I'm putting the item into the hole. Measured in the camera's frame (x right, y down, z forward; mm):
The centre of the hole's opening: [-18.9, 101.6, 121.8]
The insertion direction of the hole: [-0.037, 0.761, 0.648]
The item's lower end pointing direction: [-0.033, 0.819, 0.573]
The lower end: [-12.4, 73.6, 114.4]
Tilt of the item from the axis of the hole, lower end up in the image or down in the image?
down
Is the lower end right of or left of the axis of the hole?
right
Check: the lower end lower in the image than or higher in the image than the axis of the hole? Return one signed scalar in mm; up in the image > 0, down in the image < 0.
12
